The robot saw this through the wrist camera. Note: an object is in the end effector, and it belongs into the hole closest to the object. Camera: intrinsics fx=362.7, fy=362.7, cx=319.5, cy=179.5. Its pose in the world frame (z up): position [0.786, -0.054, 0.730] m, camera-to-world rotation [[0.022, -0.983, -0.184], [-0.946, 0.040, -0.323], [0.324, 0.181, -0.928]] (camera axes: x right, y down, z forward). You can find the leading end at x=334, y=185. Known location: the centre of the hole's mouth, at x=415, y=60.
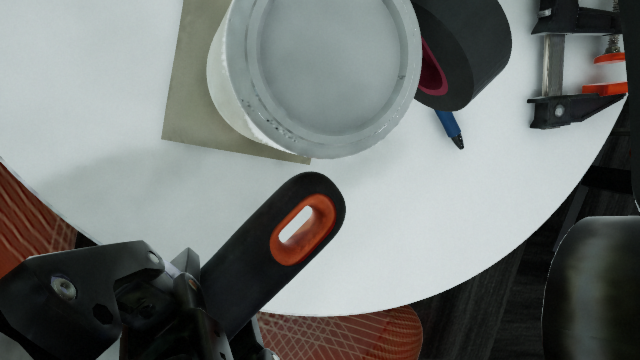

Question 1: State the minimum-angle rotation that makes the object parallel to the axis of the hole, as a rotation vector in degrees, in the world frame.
[-2, -2, 2]
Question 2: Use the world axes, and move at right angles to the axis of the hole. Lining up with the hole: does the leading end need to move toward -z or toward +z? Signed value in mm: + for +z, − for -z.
-7
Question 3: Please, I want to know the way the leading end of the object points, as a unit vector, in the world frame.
[0.64, -0.77, -0.05]
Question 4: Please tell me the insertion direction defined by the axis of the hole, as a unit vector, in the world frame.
[0.66, -0.75, 0.00]
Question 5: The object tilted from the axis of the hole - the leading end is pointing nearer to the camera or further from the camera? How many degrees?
Further, 3°
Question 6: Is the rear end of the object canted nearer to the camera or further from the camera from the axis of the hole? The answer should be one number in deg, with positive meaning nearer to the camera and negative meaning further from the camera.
3
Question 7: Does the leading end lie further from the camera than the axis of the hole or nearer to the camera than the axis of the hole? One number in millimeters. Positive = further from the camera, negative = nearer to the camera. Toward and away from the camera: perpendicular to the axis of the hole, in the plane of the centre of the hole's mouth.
-1
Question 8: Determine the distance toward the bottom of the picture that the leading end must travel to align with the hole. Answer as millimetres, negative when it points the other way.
-19
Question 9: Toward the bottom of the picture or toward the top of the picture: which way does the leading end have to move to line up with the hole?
Up
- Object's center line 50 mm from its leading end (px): x=260, y=253
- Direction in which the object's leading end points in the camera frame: [0.73, -0.66, 0.17]
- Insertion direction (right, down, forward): [0.72, -0.68, 0.12]
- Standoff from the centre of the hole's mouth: 79 mm
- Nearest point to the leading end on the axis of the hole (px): x=309, y=158
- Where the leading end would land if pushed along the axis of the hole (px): x=440, y=85
